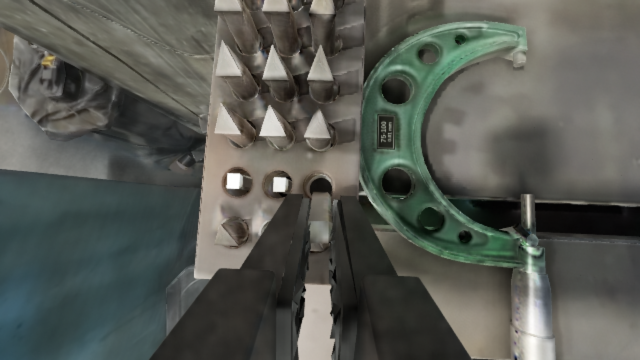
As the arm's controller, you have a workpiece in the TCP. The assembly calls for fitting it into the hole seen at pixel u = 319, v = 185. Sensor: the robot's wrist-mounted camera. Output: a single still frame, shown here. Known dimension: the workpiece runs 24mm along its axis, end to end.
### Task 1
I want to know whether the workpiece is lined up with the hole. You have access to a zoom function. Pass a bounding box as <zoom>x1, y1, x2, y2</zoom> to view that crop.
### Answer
<zoom>250, 150, 360, 260</zoom>
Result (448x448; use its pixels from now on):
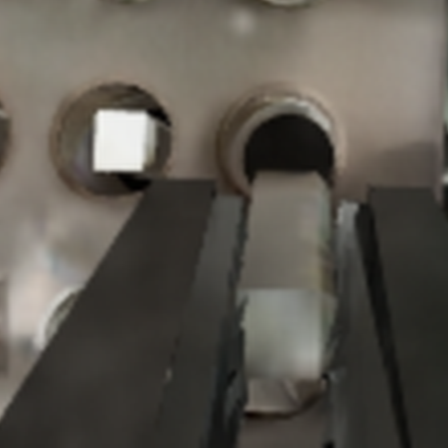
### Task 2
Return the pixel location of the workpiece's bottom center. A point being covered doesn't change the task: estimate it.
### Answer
[291, 204]
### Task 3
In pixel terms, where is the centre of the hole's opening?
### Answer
[281, 146]
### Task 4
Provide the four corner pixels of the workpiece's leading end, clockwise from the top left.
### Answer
[256, 170], [328, 170], [327, 238], [256, 237]
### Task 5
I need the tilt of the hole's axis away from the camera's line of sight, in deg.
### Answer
4°
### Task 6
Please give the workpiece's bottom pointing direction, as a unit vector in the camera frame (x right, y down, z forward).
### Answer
[0.02, -0.26, 0.97]
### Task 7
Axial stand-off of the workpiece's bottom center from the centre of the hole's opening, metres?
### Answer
Unclear when looking along the axis: probably 0.0090 to 0.0200 m. A look from the side would help.
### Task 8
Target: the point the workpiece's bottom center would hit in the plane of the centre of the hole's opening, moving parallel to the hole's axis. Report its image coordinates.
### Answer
[294, 204]
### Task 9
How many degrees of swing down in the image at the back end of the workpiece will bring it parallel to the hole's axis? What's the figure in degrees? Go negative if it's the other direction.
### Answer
-20
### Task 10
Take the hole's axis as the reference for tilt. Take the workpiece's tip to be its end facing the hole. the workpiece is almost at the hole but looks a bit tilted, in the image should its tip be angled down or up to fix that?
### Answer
its tip should be angled down.
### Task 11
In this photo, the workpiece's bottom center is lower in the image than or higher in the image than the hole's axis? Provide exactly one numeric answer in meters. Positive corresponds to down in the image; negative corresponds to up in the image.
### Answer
0.0059
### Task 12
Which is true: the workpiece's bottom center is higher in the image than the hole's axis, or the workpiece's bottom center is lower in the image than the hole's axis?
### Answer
lower
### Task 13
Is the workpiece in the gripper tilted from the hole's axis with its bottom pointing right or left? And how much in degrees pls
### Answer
0°
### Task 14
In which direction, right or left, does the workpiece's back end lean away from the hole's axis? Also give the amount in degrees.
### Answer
0°
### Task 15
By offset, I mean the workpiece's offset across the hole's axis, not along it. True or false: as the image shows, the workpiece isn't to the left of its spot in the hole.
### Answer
True
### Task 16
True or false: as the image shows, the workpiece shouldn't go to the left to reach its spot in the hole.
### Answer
False
